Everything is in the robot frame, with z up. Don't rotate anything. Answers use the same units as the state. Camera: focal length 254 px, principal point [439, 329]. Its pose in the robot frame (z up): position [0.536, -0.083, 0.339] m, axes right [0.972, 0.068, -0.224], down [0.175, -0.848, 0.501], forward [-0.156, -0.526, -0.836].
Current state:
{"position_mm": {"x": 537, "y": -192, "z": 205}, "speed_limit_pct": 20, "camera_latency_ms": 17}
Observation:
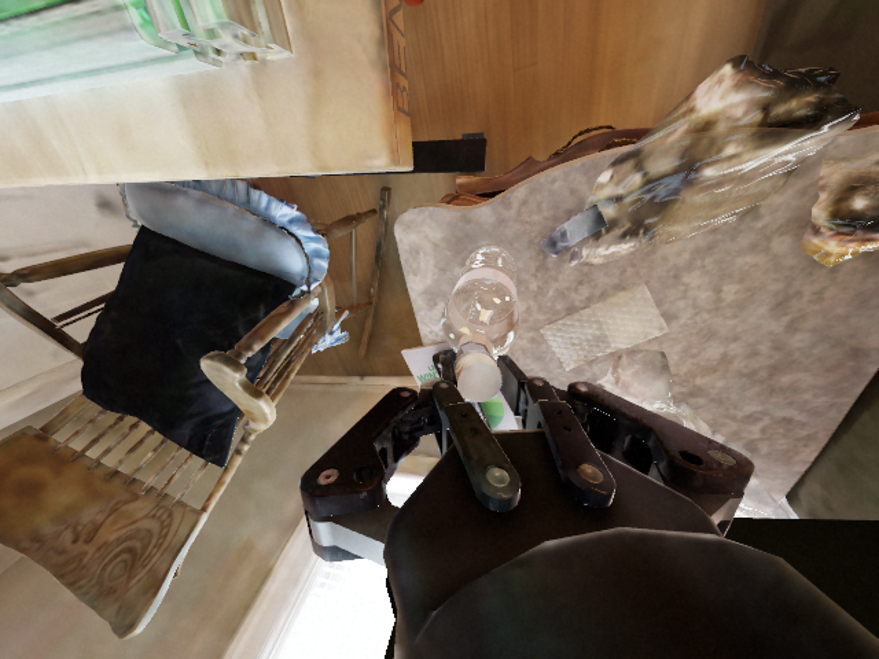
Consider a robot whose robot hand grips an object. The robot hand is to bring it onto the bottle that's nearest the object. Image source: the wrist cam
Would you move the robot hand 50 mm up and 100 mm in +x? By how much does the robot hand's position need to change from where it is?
{"x": 100, "y": 0, "z": 50}
